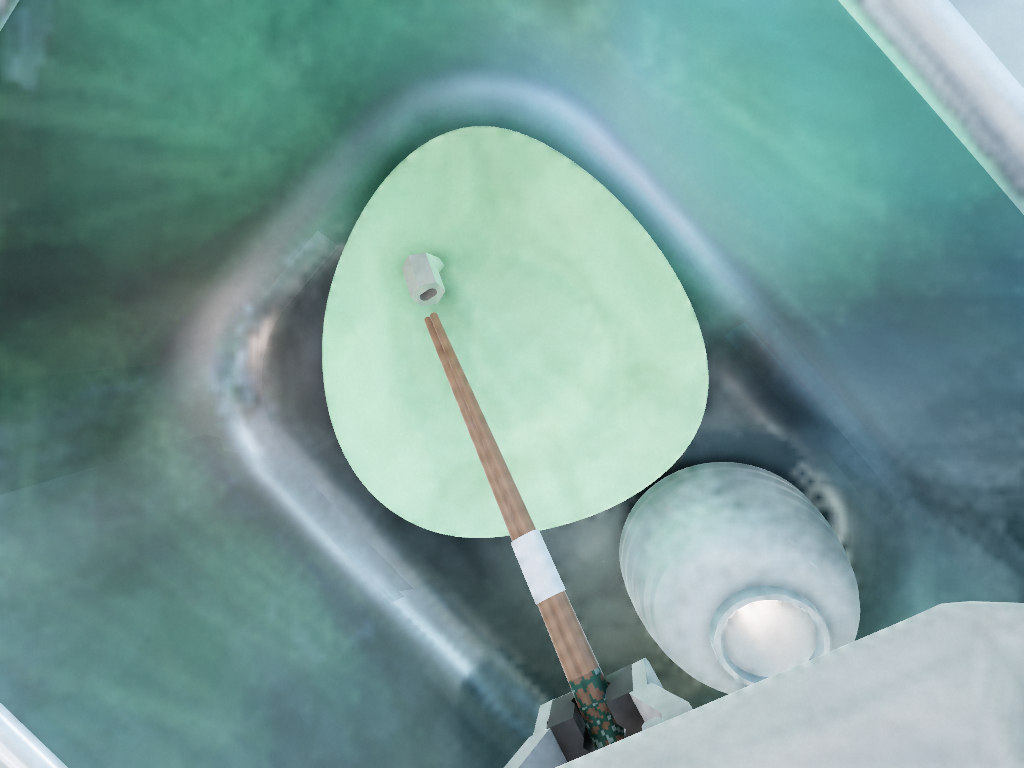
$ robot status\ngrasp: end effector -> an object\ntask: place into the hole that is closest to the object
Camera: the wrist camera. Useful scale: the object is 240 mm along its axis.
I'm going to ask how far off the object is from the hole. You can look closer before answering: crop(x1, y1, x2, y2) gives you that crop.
crop(350, 250, 470, 370)
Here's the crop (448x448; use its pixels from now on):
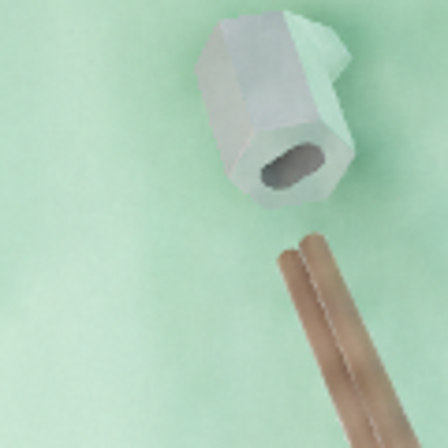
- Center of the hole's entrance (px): (292, 166)
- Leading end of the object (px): (300, 248)
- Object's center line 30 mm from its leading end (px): (372, 416)
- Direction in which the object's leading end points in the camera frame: [-0.39, -0.79, 0.47]
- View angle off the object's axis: 50°
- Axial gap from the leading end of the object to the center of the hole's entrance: 17.8 mm
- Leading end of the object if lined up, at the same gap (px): (323, 258)
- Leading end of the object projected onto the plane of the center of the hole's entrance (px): (270, 156)
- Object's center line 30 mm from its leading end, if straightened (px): (356, 422)

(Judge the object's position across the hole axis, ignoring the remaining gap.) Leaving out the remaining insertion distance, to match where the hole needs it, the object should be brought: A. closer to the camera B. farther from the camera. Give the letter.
B

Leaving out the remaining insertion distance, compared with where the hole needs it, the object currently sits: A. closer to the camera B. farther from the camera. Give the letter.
A

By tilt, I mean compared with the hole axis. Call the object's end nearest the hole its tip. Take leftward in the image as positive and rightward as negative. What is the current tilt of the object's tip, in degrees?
4°

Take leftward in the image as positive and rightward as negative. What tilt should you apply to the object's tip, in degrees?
-4°
